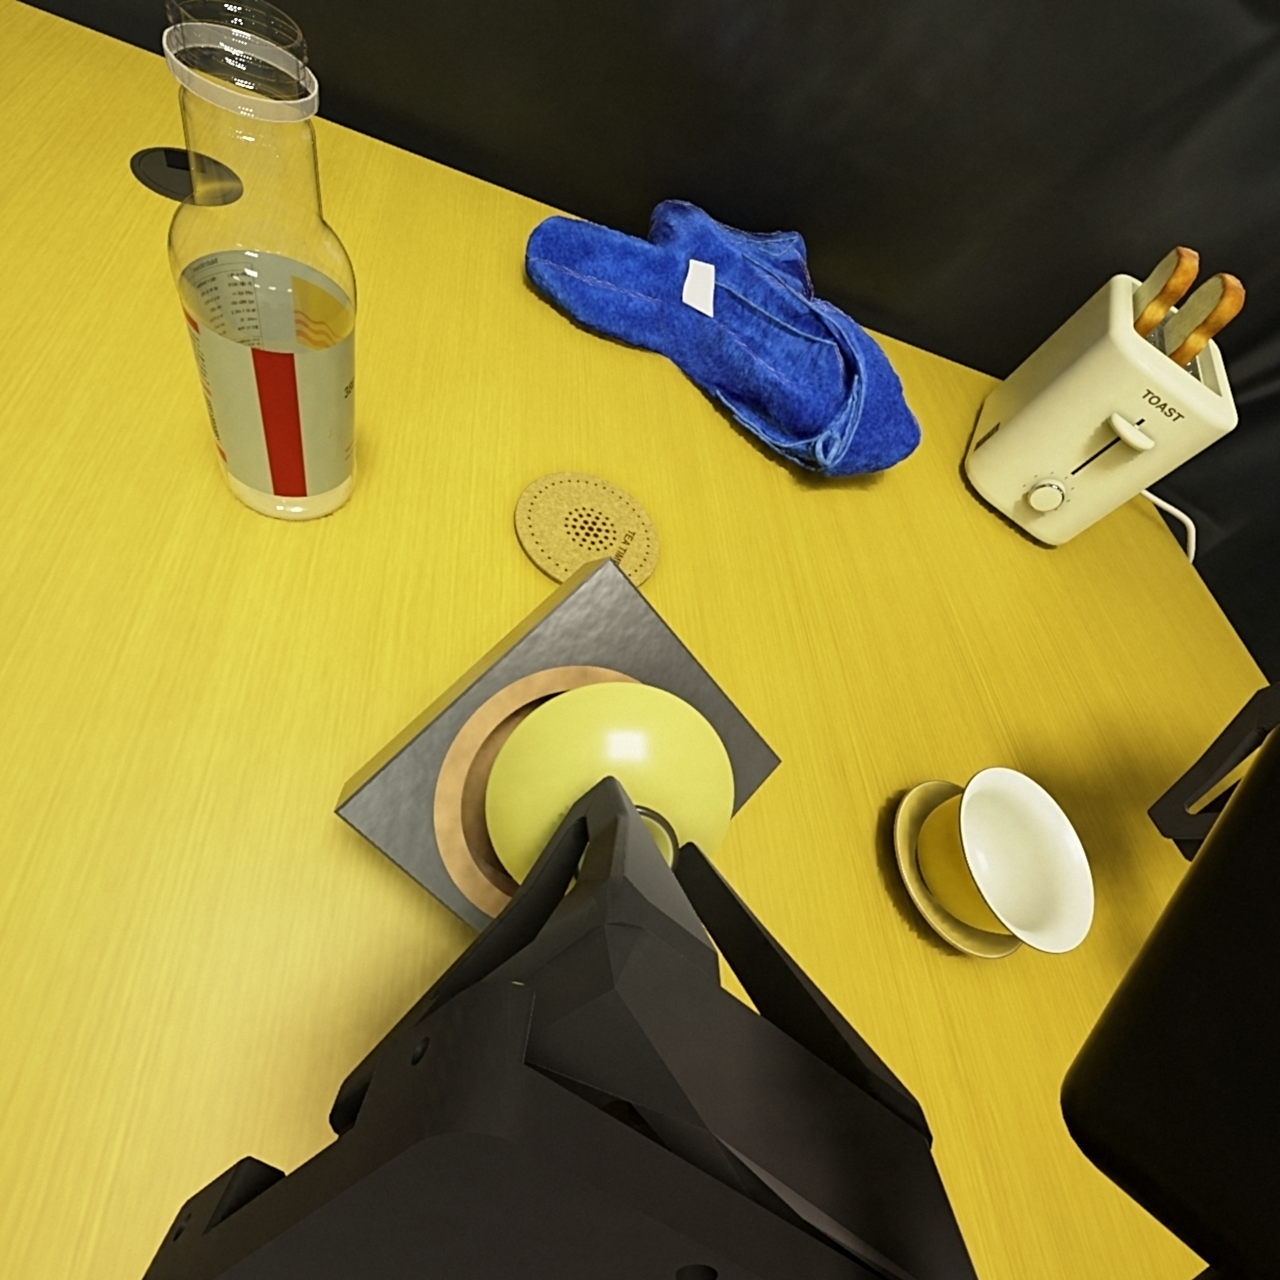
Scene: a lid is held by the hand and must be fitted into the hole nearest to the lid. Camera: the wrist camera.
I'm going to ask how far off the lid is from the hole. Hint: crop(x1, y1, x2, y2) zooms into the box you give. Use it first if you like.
crop(360, 540, 830, 1010)
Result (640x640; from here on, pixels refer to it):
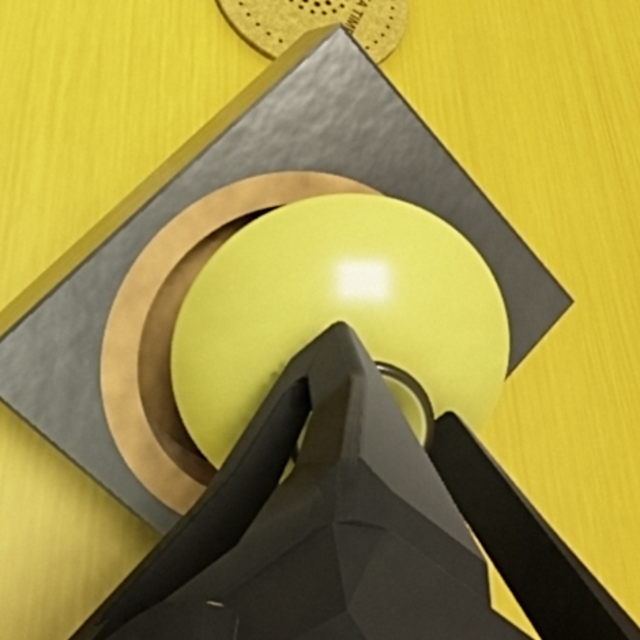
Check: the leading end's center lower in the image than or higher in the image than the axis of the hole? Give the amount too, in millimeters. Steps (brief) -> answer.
Leading end at [344, 355], hole at [293, 353]
Gap along the axis ≈ 29.7 mm
Pushed straight in, it lands at [309, 321]
Its miss has a component of 30.1 px up in the image
Scale that way ≈ 3.81 px/mm
Offset = 30.1 / 3.81 = 7.9 mm
Final answer: higher, 7.9 mm
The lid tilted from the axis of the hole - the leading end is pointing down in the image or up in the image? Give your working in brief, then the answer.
Leading end at [344, 355]
10 mm back along its center line: [349, 376]
If it were straight, that would be at [358, 369]
The difference has a component of 6.3 px down in the image
At about 4.58 px/mm, that's 6.3 / 4.58 = 1.4 mm
Its rear end leans asin(1.4 / 10) = 8° that way, so its leading end points up in the image
Final answer: up
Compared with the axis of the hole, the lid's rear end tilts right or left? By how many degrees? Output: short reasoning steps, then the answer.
Leading end at [344, 355]
10 mm back along its center line: [349, 376]
If it were straight, that would be at [358, 369]
The difference has a component of 9.1 px left
At about 4.45 px/mm, that's 9.1 / 4.45 = 2.0 mm
Its rear end leans asin(2.0 / 10) = 12° that way, so its leading end points right
Final answer: left, 12°
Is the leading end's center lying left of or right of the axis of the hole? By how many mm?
right, 4.2 mm
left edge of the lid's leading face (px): [171, 358]
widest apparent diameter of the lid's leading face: 339 px
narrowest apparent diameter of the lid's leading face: 309 px
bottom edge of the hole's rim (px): [294, 500]
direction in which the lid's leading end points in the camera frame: [-0.15, -0.19, 0.97]
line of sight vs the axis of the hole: 22°
